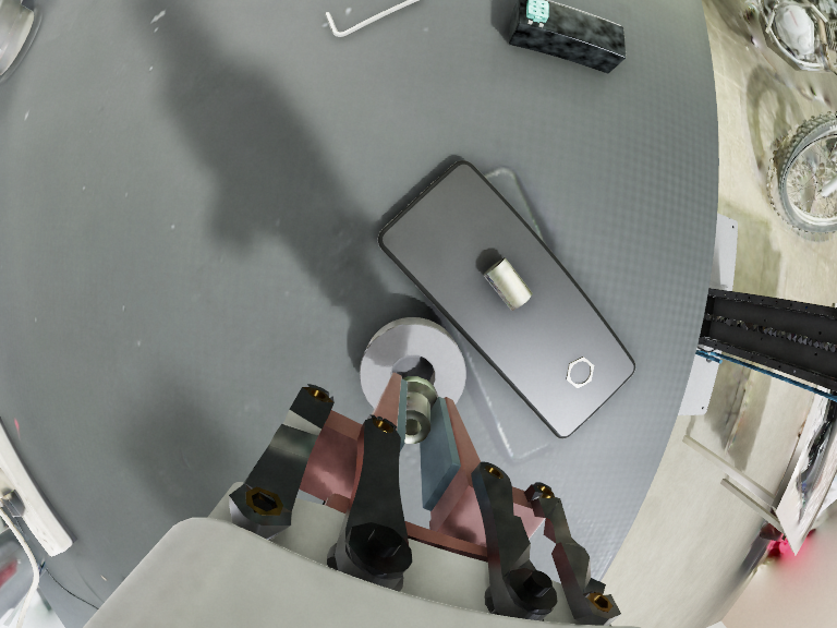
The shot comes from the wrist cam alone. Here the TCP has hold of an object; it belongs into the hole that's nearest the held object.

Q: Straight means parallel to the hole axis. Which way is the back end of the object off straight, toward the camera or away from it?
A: Away from the camera, by 3°.
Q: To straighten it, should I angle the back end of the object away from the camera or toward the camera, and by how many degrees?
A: Toward the camera, 3 degrees
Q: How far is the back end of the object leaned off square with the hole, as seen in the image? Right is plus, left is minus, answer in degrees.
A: -3°
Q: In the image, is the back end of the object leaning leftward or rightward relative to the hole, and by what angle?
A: Leftward, 3°
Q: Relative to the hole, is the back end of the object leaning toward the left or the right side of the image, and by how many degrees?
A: Toward the left side, 3 degrees
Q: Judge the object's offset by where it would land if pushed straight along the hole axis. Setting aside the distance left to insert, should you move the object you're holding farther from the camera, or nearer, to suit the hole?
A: Nearer
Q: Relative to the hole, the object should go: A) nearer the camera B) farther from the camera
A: A
